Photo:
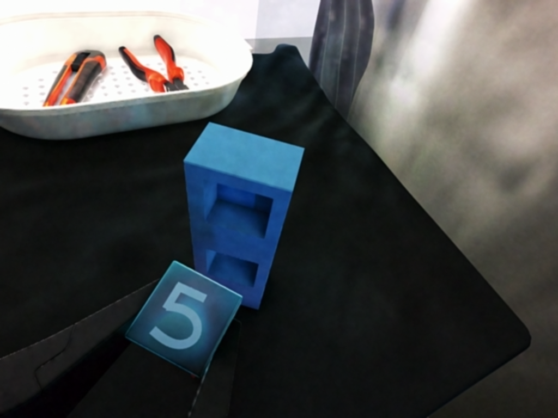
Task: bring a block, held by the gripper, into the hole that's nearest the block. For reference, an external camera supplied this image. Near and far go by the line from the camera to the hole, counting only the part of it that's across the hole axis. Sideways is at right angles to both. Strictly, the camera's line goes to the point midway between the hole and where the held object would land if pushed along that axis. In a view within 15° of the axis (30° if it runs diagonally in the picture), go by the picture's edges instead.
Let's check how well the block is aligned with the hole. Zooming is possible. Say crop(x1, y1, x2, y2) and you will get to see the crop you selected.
crop(90, 120, 380, 410)
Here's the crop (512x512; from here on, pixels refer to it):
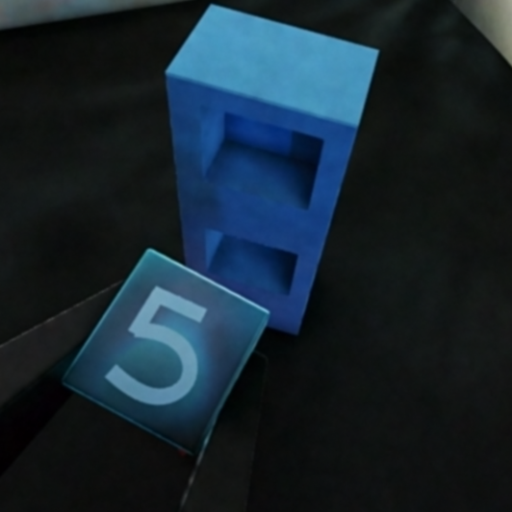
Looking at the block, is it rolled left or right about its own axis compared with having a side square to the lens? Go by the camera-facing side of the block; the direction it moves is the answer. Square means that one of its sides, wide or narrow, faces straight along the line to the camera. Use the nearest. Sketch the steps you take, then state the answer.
Across its leading end, its midline runs from (158, 260) to (268, 318)
Square to the camera, that would run from (157, 258) to (268, 319)
So it's rolled about 7° left
Answer: left
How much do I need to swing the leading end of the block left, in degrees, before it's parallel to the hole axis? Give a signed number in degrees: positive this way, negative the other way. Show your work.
Leading end at (213, 289)
20 mm back along its center line: (166, 370)
If it were straight, that would be at (179, 372)
The difference has a component of 12.9 px left
At about 4.61 px/mm, that's 12.9 / 4.61 = 2.8 mm
Its tail end leans asin(2.8 / 20) = 8° that way, so its leading end points right
Answer: 8
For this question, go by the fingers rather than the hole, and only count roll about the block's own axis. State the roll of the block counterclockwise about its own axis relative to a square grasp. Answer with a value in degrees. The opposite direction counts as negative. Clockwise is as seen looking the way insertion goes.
-1
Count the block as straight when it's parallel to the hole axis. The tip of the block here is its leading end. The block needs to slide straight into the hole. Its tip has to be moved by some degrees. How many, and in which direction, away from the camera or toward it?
18 degrees, away from the camera.
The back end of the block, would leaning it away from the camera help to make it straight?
No
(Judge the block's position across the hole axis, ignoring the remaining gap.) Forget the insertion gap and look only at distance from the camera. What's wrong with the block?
Too far from the camera.
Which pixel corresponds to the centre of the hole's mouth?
(258, 161)
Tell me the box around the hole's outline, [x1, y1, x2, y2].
[199, 104, 324, 210]
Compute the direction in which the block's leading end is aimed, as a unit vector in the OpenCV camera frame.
[0.44, -0.81, 0.40]
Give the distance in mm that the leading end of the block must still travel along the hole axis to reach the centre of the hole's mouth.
35.5 mm
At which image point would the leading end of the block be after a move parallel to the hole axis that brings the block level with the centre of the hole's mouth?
(259, 177)
